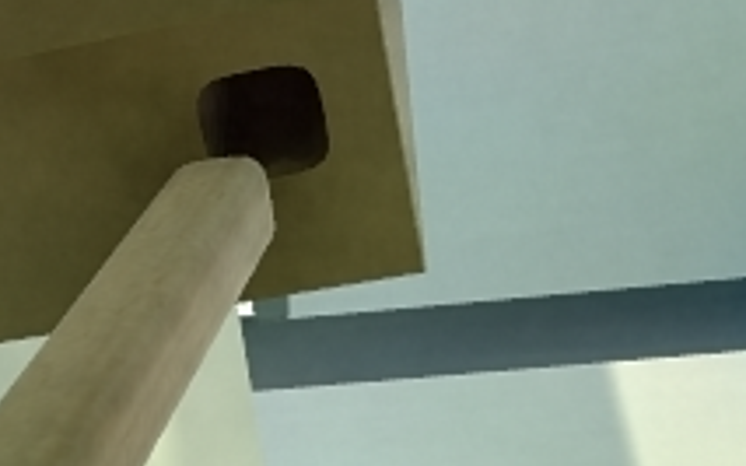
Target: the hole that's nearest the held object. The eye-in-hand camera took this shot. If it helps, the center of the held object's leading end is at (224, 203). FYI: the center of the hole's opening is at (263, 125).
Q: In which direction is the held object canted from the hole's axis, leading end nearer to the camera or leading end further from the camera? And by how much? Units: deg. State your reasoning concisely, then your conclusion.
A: Leading end at (224, 203)
30 mm back along its center line: (130, 346)
If it were straight, that would be at (210, 447)
The difference has a component of 84.9 px nearer to the camera
At about 12.11 px/mm, that's 84.9 / 12.11 = 7.0 mm
Its tail end leans asin(7.0 / 30) = 13° that way, so its leading end points further from the camera
Answer: further, 13 deg

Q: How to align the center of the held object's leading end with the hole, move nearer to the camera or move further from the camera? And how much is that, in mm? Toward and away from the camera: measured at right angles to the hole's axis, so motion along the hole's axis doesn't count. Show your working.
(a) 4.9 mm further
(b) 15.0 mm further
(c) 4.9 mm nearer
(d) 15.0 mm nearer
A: Leading end at (224, 203), hole at (263, 125)
Gap along the axis ≈ 3.6 mm
Pushed straight in, it lands at (226, 179)
Its miss has a component of 54.8 px further from the camera
Scale that way ≈ 11.09 px/mm
Offset = 54.8 / 11.09 = 4.9 mm
Answer: c

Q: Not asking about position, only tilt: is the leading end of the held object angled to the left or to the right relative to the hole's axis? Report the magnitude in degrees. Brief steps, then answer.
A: Leading end at (224, 203)
30 mm back along its center line: (130, 346)
If it were straight, that would be at (210, 447)
The difference has a component of 81.9 px to the left
At about 15.41 px/mm, that's 81.9 / 15.41 = 5.3 mm
Its tail end leans asin(5.3 / 30) = 10° that way, so its leading end points to the right
Answer: right, 10 deg
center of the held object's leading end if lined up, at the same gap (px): (262, 148)
